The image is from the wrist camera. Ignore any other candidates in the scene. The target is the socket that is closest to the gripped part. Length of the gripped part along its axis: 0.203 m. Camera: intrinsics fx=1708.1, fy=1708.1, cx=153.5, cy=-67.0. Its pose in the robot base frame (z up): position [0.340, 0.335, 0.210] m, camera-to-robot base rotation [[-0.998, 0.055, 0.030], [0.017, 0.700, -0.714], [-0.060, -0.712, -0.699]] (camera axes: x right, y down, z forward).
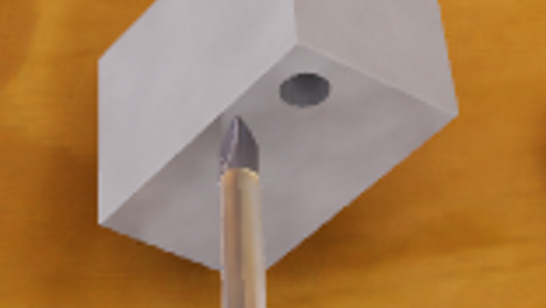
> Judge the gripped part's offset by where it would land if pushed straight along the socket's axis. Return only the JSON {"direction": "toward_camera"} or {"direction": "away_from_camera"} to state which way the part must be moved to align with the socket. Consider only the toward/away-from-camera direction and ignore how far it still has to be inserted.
{"direction": "toward_camera"}

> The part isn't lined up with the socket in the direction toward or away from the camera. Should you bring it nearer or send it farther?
Nearer
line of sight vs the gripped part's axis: 51 degrees
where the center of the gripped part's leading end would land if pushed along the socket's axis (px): (236, 102)

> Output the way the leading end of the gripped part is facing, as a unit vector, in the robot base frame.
[-0.02, -1.00, 0.01]
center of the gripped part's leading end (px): (237, 117)

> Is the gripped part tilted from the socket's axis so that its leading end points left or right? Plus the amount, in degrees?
right, 1 degree

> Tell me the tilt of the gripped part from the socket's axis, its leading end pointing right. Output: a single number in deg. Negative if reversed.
+1

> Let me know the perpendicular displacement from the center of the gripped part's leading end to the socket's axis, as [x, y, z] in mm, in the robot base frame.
[-8.7, 0.0, 1.7]

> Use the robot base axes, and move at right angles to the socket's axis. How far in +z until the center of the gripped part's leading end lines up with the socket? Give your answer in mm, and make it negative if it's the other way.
+1.7
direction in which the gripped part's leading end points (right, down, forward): [0.00, -0.71, 0.71]
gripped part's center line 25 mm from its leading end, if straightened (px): (248, 283)
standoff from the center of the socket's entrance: 2.4 mm
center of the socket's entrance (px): (304, 90)
